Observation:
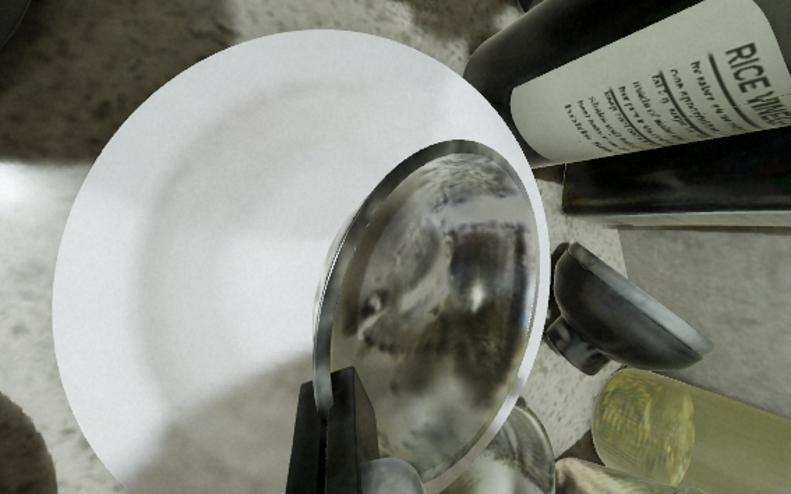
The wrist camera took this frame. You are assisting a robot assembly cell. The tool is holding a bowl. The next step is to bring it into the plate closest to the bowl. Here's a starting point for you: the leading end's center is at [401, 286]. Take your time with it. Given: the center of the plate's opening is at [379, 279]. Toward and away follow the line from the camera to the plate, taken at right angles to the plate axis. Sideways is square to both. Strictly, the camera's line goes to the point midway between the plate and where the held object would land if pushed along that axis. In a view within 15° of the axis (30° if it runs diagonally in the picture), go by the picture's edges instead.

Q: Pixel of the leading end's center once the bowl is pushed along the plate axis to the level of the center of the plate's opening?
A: [381, 279]
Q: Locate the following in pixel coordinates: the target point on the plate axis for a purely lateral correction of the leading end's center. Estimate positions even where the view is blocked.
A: [399, 287]
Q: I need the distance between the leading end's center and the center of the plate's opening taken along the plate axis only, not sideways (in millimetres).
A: 21
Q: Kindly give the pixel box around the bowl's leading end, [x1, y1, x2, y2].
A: [322, 197, 456, 378]
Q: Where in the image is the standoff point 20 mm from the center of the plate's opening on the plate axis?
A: [398, 286]
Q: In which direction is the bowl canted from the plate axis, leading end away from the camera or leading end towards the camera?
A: Towards
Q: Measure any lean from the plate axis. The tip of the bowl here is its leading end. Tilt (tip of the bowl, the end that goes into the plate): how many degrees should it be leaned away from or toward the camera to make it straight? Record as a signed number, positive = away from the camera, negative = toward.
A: 17°
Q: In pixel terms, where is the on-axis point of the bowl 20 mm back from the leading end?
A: [438, 300]
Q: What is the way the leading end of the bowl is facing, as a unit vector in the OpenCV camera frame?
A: [-0.66, -0.09, 0.75]
